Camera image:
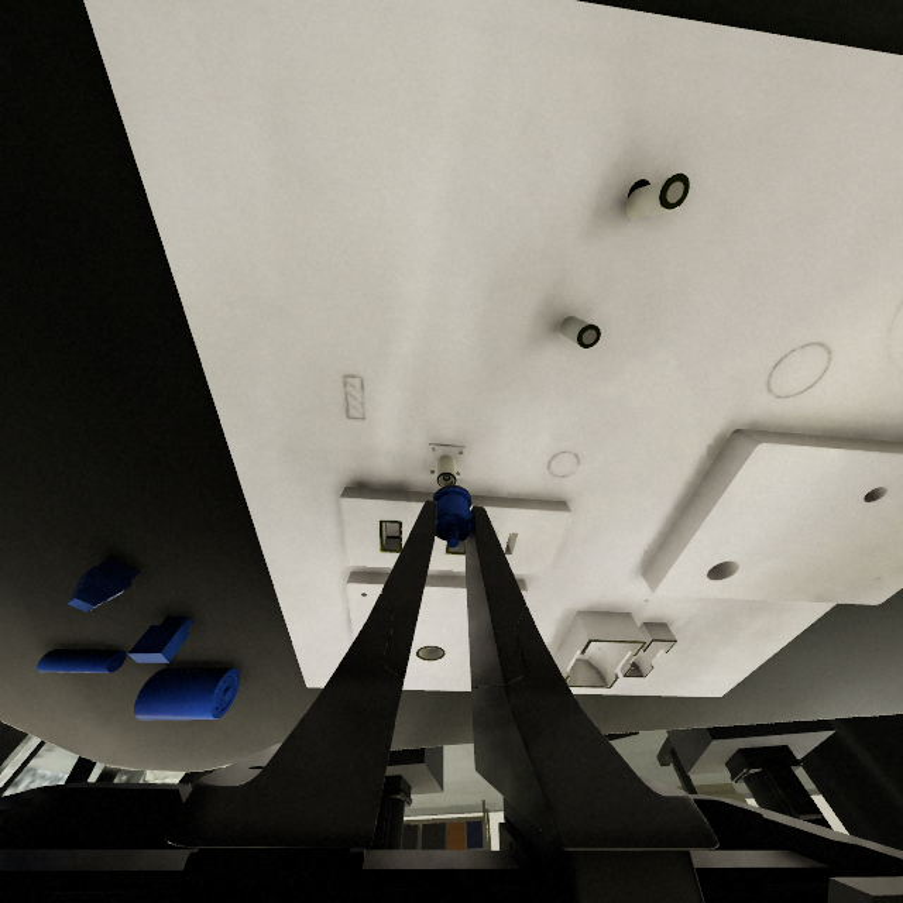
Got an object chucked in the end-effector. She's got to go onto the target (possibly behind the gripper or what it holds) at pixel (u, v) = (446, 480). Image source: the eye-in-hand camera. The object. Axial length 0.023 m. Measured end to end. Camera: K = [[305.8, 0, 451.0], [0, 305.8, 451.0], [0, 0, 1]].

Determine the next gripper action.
Move the object 2.1 mm to the left and 3.3 mm away from the viewer. Then push it straight on.
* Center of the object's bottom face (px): (451, 499)
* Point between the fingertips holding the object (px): (449, 509)
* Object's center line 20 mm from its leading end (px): (453, 538)
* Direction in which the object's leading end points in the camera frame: [-0.02, -0.51, 0.86]
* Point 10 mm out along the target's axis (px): (446, 495)
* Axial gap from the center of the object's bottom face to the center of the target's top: 16.1 mm
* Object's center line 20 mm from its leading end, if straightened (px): (453, 538)
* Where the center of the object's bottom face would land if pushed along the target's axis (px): (451, 474)
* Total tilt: 0.3 deg
